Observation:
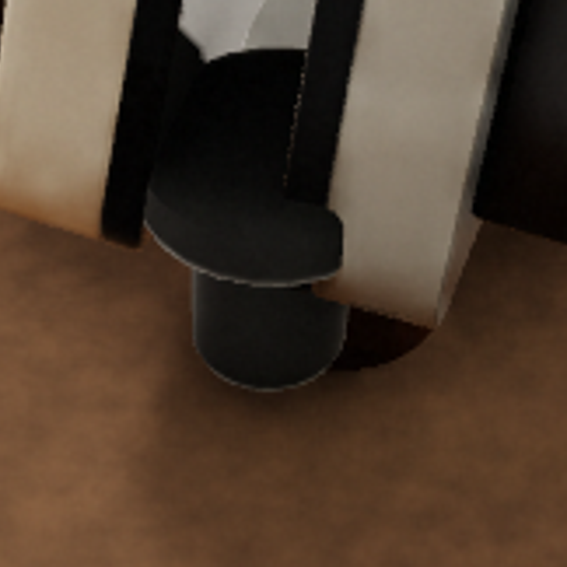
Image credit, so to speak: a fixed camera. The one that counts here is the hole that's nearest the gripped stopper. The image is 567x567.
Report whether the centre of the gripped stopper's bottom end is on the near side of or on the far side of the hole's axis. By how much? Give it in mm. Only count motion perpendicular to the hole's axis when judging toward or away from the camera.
3.9 mm to the near side

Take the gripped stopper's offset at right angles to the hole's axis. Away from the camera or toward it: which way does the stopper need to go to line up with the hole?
away

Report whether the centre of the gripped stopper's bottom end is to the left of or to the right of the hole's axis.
Left

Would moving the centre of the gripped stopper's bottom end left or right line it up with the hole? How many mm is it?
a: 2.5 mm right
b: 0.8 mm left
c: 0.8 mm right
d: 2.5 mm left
a

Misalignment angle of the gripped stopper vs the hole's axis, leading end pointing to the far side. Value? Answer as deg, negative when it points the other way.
+1

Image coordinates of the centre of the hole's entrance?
x=334, y=292

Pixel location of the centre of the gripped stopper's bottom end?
x=268, y=346

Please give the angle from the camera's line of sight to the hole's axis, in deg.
48

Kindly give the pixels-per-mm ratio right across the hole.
25.4

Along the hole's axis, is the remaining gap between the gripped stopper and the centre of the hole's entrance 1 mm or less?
Yes

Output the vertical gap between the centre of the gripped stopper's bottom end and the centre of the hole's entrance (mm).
0.6

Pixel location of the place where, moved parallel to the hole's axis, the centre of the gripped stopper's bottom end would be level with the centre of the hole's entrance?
x=268, y=357
